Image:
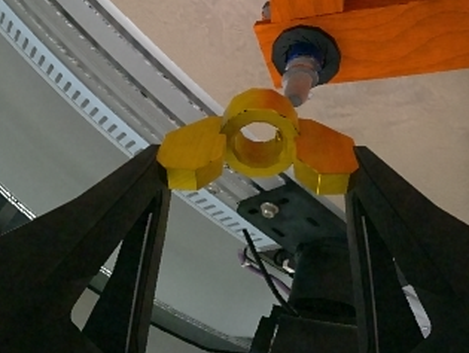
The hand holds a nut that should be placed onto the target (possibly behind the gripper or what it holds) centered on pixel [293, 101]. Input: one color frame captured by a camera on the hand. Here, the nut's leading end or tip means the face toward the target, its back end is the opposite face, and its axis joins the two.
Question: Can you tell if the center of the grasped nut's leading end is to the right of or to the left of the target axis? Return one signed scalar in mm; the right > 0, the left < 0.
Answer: -7.9
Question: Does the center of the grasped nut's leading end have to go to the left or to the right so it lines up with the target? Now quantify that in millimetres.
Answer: 7.9 mm right
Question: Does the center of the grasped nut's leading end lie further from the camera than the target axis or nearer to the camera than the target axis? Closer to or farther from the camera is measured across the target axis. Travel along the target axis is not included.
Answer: further
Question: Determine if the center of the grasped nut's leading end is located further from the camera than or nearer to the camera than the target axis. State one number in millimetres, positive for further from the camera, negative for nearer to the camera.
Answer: 2.4
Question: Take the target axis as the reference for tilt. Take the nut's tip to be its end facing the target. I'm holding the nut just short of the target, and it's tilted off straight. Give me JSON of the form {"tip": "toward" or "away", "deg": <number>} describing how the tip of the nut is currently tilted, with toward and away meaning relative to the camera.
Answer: {"tip": "away", "deg": 18.5}
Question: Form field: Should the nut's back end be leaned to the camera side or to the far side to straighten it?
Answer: The back end should be leaned 18.5° to the far side.
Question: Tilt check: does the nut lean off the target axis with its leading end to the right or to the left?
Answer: left
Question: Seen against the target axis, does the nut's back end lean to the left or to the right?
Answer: right
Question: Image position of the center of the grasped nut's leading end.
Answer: (260, 121)
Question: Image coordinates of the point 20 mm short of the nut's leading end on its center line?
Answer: (258, 158)
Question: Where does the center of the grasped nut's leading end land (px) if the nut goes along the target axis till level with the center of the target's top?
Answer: (268, 99)
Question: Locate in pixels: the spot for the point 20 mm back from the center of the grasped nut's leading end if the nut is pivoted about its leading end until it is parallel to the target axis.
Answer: (241, 171)
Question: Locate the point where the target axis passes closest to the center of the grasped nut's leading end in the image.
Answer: (287, 124)
